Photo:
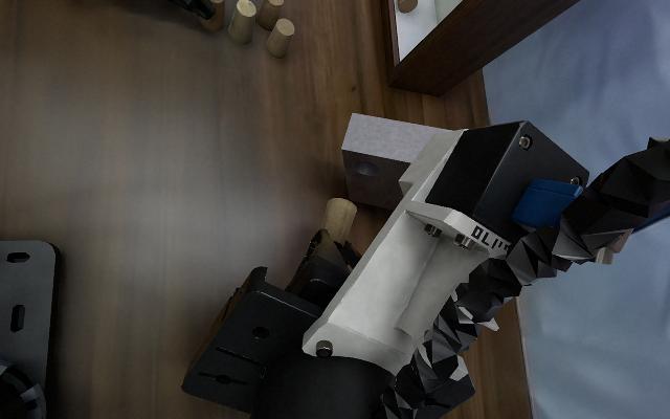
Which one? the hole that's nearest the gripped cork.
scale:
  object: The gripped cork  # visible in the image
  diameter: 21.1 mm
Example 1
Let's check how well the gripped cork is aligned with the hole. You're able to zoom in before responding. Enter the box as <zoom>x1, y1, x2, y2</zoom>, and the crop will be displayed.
<zoom>280, 130, 440, 290</zoom>
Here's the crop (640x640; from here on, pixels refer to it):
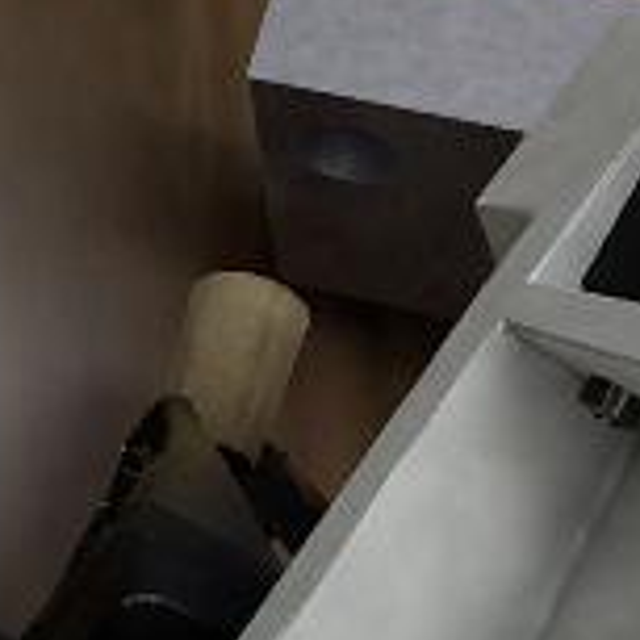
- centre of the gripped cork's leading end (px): (250, 304)
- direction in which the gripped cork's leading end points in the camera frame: [0.25, -0.84, 0.48]
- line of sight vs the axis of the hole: 64 degrees
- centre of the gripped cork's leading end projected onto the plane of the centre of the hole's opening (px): (299, 136)
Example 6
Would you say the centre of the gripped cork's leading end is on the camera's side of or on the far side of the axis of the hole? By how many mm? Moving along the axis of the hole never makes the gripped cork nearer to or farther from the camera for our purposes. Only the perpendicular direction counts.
camera's side, 2.2 mm
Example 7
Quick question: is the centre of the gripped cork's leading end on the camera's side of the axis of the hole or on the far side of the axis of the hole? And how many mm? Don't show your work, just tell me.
camera's side, 2.2 mm
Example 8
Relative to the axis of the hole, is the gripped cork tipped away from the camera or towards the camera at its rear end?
towards
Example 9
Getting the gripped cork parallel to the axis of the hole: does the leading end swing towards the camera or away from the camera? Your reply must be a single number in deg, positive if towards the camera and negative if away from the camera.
12
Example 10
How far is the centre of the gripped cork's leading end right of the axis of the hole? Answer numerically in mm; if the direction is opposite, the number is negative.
-9.0
